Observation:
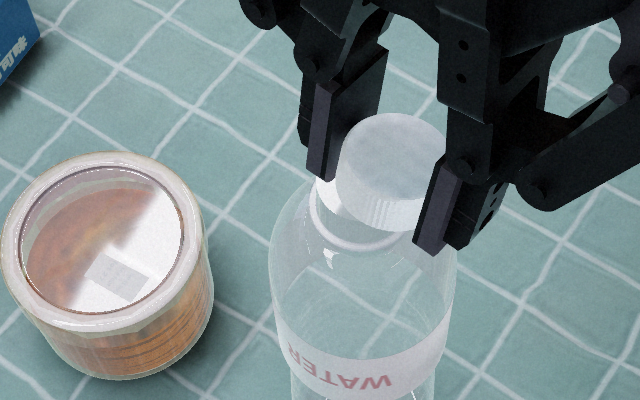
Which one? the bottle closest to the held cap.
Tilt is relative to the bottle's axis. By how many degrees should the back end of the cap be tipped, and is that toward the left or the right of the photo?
7°, toward the left.
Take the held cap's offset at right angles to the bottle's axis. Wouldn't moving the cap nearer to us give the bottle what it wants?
No
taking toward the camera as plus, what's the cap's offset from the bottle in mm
+5 mm
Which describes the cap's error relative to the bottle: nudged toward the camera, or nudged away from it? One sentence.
It's nudged toward the camera.
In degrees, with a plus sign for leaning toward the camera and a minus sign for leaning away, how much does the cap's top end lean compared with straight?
-8°
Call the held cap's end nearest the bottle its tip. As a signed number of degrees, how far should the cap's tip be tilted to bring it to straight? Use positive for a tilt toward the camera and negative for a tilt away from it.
-8°
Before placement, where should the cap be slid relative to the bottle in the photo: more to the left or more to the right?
It should be slid more to the left.
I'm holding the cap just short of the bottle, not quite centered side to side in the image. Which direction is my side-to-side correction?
Leftward.
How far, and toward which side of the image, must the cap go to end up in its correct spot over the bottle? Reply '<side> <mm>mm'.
left 8mm
